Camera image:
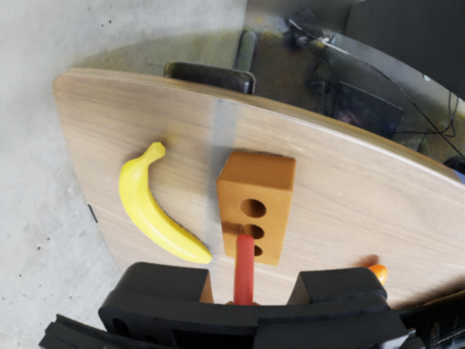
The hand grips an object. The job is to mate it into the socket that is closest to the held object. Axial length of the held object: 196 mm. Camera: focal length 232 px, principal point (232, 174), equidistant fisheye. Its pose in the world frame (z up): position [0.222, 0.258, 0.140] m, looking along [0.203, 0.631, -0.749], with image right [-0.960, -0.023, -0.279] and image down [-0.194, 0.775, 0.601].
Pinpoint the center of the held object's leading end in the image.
(244, 236)
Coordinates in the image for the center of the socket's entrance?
(252, 231)
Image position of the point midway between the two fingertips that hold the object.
(241, 306)
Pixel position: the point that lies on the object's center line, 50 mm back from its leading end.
(237, 294)
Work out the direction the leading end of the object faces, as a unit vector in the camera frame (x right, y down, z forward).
[0.13, -0.64, 0.76]
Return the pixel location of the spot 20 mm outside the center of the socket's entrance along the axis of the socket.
(246, 251)
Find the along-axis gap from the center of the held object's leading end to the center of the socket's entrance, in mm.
6 mm
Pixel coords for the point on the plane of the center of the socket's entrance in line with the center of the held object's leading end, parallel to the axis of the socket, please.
(246, 231)
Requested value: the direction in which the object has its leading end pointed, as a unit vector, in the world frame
[0.15, -0.02, -0.99]
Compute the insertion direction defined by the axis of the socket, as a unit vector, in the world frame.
[0.00, 0.00, -1.00]
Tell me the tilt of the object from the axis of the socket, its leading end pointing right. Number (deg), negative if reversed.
-9
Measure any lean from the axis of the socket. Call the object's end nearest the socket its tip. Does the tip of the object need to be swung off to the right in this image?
Yes.
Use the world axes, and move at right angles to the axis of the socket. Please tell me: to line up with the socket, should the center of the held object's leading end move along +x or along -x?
-x
